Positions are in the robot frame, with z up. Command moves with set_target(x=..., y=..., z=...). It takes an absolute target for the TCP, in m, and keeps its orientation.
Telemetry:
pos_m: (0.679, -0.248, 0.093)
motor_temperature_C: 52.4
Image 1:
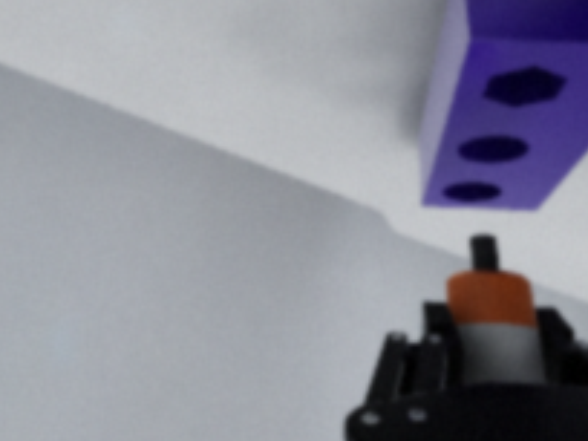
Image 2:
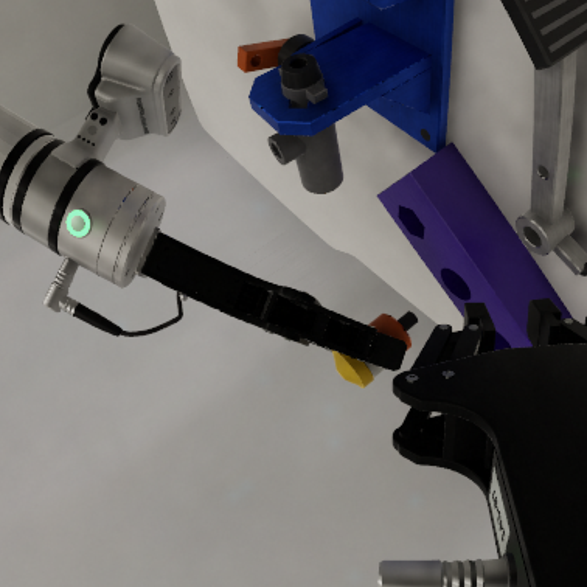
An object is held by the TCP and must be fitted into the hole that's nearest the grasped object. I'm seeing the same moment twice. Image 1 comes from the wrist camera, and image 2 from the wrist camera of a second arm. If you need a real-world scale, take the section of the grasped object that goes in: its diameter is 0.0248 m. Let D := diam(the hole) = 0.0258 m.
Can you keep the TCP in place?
set_target(x=0.679, y=-0.248, z=0.093)
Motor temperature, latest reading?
52.4 C
